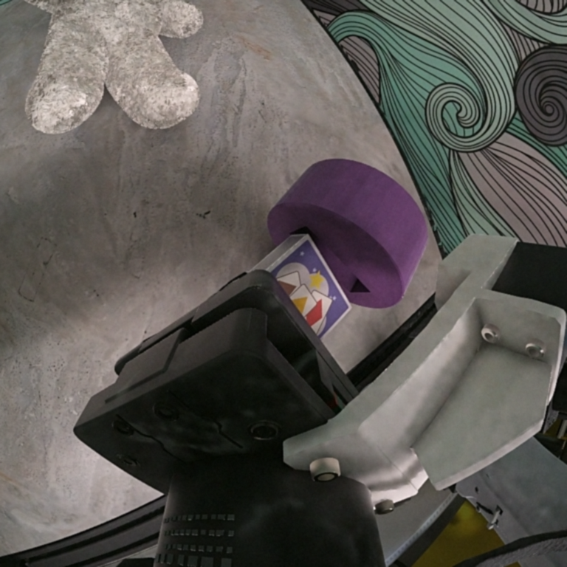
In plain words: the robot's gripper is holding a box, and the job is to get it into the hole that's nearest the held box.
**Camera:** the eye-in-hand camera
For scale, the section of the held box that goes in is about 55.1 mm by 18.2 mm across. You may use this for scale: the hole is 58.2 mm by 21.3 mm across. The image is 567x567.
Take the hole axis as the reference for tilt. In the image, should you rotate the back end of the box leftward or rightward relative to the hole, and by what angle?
Rightward, 11.1°

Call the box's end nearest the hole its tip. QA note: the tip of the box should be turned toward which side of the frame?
Left

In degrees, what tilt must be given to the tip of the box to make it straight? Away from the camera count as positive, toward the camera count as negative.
-1.6°

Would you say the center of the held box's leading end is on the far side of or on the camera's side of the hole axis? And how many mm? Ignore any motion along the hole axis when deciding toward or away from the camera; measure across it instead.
0 mm

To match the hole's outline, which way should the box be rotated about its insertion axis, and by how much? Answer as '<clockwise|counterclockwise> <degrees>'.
counterclockwise 8.6

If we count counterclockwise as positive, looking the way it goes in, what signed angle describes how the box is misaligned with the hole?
-8.6°

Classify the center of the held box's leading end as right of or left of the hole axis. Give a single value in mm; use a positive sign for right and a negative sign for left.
-1

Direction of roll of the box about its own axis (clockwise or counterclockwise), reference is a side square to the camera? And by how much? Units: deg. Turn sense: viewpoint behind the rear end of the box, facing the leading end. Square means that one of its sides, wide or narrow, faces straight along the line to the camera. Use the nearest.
28.0° clockwise
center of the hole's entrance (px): (330, 262)
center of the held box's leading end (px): (323, 271)
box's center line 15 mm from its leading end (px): (306, 287)
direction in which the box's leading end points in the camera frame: [0.71, -0.65, 0.29]
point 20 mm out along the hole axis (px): (313, 288)
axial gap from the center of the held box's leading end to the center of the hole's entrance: 7 mm
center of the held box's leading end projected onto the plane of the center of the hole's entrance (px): (329, 262)
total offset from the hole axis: 1 mm
